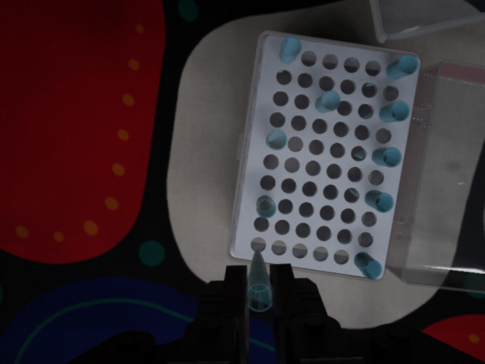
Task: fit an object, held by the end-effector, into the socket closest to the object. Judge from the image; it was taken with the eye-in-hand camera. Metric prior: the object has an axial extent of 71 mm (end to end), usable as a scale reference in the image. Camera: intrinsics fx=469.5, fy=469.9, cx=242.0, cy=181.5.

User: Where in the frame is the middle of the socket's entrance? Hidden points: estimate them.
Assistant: (258, 244)
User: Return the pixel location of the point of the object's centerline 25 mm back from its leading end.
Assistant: (257, 262)
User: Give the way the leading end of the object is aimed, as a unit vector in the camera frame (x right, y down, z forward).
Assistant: [0.02, -0.06, 1.00]
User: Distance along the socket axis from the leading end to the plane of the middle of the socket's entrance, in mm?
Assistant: Can't tell exactly when looking along the axis: probably 11 to 35 mm. A look from the side would settle it.
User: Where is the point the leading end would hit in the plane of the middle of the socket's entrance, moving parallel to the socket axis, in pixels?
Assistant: (256, 241)
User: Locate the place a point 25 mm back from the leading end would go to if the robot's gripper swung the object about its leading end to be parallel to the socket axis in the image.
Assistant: (258, 263)
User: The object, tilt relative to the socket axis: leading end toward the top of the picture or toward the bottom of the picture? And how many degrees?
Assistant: 1° down
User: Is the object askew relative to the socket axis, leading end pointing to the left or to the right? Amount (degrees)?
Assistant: 1° right
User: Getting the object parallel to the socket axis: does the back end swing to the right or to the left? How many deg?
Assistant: 1° right
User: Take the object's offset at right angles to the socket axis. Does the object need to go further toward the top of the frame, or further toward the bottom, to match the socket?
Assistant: Further toward the bottom
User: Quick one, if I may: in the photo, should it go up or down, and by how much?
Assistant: Down, 2 mm
